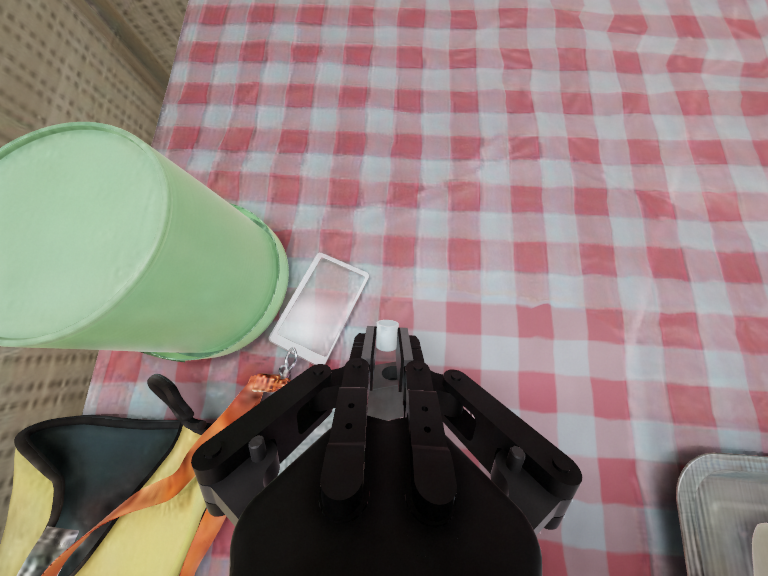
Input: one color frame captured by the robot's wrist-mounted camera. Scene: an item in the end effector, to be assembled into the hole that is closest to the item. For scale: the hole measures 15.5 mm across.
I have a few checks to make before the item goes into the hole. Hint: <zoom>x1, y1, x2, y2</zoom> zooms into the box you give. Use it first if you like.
<zoom>340, 300, 440, 400</zoom>
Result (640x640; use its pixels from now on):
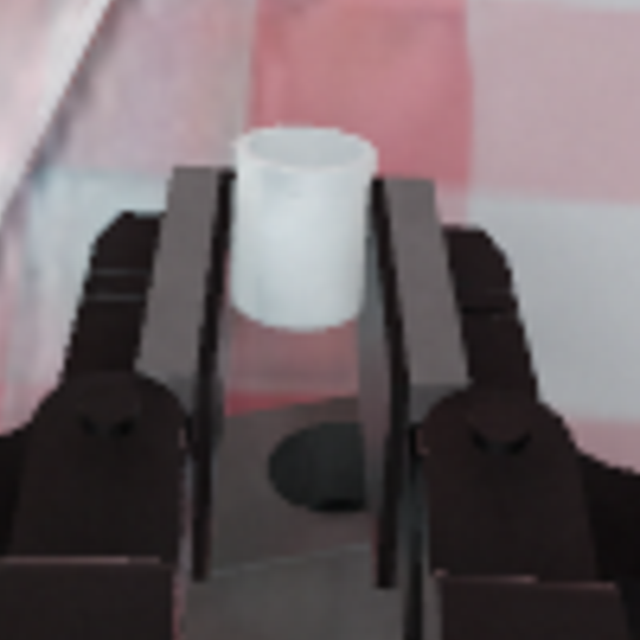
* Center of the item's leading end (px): [296, 305]
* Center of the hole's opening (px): [338, 465]
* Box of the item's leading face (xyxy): [231, 278, 362, 333]
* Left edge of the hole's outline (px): [266, 468]
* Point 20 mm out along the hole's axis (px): [331, 303]
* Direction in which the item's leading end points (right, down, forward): [-0.05, 0.98, 0.19]
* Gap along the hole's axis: 18 mm
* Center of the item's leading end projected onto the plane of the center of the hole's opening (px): [304, 451]

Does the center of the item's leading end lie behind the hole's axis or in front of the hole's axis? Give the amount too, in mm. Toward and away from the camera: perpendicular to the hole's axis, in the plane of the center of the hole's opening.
Behind, 3 mm

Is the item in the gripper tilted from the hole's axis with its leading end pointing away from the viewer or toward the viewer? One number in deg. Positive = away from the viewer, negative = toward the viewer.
-8

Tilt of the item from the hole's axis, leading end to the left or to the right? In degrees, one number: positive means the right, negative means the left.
-6
